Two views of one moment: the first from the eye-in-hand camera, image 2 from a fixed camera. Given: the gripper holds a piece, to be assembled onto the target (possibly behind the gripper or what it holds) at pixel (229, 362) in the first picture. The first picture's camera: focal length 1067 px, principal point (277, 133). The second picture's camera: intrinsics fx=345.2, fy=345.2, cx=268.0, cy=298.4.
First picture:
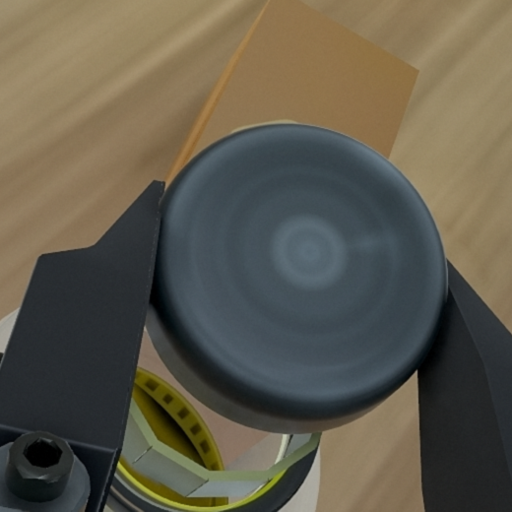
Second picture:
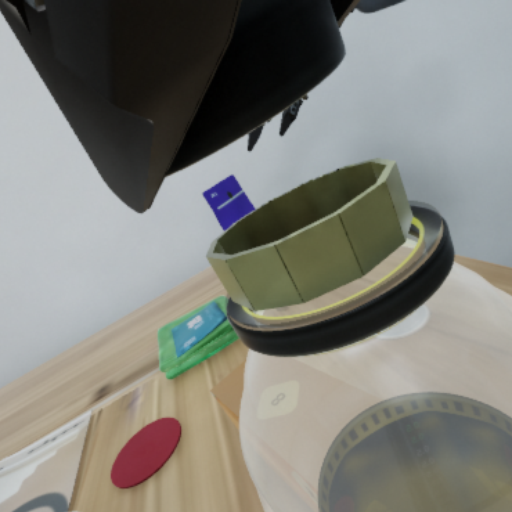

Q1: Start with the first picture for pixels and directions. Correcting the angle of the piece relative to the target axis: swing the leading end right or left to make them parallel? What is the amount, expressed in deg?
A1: left, 9°

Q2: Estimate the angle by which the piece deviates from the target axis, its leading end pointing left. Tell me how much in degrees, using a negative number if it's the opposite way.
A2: -9

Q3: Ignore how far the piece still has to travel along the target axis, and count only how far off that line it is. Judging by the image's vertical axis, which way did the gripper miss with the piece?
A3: Up

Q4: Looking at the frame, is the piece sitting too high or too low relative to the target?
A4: Too high

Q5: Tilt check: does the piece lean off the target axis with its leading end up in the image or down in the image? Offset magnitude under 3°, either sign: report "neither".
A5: up

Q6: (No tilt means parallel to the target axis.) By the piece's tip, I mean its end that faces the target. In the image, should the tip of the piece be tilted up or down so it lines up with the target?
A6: down
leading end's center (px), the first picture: (284, 285)
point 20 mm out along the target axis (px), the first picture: (282, 313)
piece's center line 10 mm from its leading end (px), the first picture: (302, 260)
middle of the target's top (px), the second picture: (293, 205)
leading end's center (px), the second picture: (230, 118)
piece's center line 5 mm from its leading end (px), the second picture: (214, 88)
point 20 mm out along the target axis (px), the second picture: (239, 87)
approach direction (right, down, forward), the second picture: [0.45, 0.80, 0.39]
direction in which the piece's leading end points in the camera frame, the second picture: [0.45, 0.70, 0.55]
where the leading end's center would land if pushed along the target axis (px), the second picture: (274, 210)
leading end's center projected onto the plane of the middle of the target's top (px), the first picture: (240, 329)

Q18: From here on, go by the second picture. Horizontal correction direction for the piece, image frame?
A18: right

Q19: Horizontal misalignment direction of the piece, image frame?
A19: left
